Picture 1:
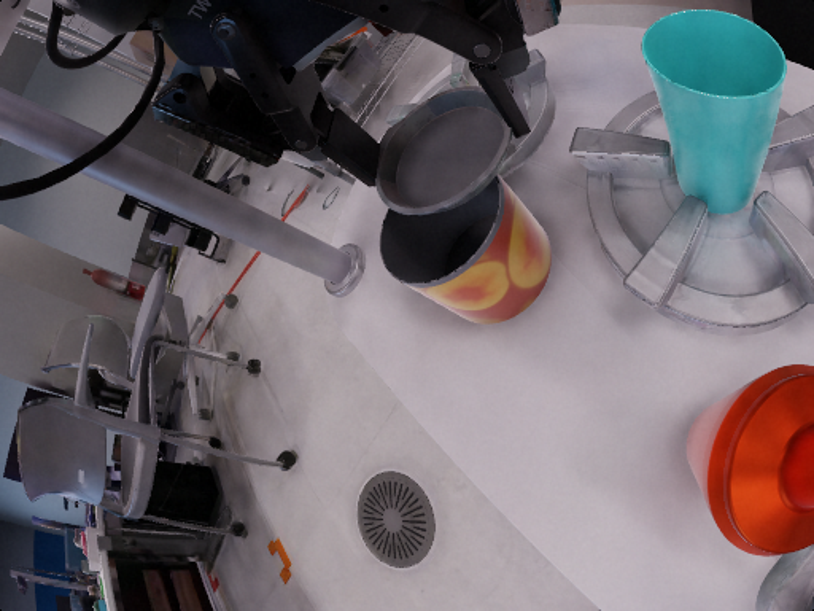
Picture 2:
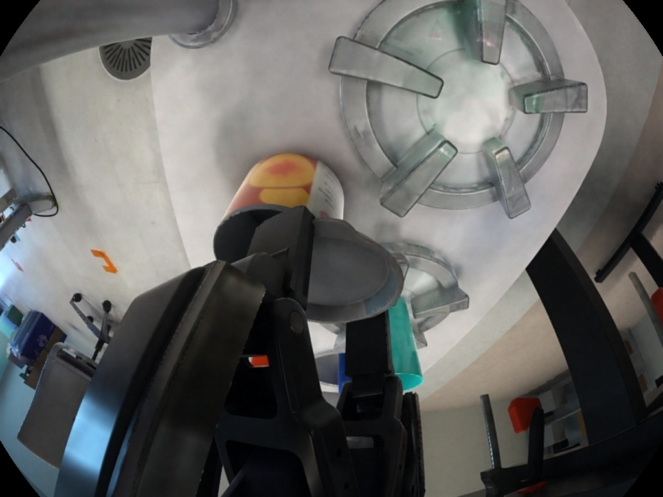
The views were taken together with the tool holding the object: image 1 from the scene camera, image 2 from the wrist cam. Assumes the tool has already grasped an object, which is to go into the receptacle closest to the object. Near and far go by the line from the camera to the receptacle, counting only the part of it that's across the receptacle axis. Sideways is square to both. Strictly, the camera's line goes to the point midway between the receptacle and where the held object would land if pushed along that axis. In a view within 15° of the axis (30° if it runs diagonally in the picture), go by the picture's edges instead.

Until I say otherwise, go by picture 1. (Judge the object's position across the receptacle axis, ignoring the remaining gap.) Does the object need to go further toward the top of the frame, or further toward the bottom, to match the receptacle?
Further toward the bottom

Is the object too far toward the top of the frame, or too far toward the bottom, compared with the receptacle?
Too far toward the top

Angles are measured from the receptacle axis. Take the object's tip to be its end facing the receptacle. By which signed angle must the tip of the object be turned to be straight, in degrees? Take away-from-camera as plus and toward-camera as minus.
-3.9°

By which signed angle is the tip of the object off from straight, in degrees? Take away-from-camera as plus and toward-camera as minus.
+3.9°
